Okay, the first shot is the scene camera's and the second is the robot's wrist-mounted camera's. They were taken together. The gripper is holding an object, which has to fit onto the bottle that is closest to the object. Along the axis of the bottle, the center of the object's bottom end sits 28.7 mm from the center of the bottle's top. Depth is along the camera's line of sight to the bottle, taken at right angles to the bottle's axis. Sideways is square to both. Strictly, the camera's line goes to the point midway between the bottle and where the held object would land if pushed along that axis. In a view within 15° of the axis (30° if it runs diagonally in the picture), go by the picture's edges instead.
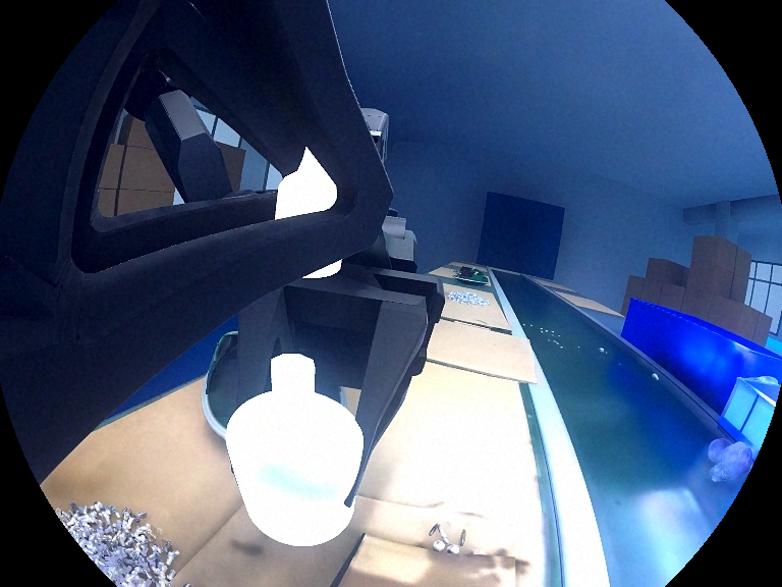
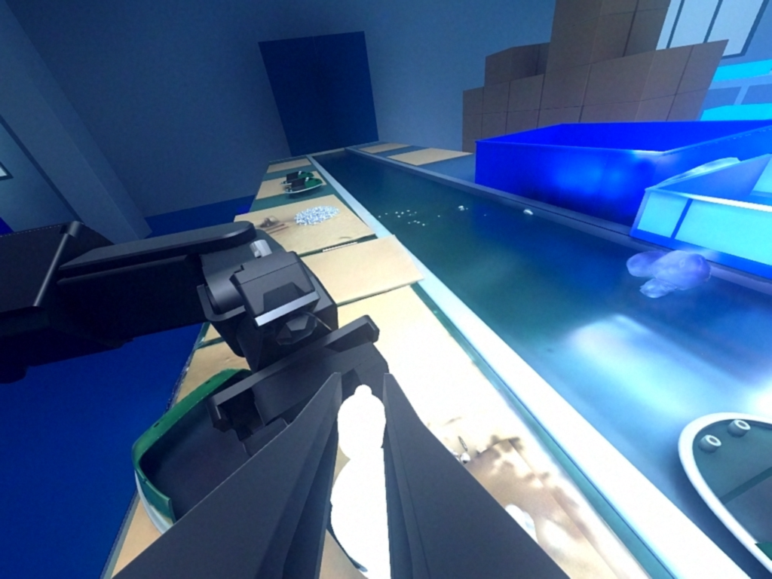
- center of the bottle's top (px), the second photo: [366, 471]
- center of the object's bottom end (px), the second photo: [361, 435]
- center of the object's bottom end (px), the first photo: [306, 262]
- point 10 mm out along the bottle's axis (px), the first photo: [293, 330]
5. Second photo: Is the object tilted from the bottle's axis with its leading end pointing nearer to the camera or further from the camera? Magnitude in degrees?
13.1 degrees further
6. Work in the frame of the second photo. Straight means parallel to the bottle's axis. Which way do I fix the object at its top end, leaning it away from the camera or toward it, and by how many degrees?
Away from the camera, 13.1°
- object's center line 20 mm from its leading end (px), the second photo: [360, 413]
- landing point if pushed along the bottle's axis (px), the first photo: [300, 368]
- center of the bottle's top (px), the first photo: [292, 363]
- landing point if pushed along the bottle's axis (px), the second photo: [373, 470]
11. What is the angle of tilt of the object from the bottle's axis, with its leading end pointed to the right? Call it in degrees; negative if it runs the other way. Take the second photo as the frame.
-6.0
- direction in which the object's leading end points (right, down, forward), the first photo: [-0.20, 0.88, 0.44]
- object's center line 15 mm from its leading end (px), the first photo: [312, 201]
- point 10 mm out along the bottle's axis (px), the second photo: [361, 460]
